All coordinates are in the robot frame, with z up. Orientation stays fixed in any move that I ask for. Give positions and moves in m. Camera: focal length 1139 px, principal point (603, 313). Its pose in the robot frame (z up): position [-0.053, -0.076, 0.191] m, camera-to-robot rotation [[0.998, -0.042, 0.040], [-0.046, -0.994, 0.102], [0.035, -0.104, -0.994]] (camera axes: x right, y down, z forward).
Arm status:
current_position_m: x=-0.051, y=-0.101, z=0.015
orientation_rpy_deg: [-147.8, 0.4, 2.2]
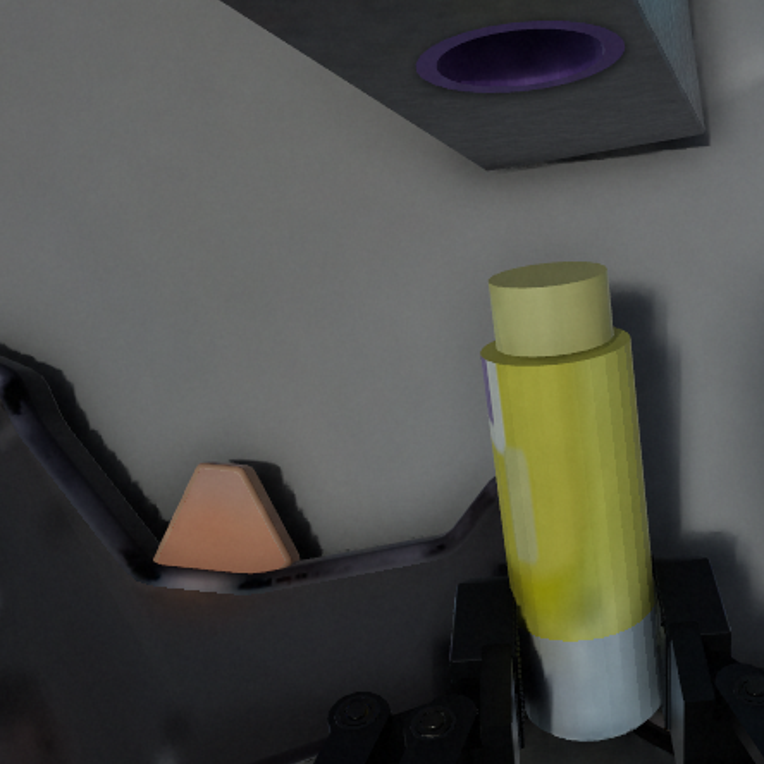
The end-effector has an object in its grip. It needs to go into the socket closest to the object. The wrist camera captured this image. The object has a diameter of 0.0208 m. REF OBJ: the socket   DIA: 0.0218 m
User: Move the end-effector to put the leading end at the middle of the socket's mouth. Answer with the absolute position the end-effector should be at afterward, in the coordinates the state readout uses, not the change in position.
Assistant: x=-0.053, y=-0.075, z=0.026
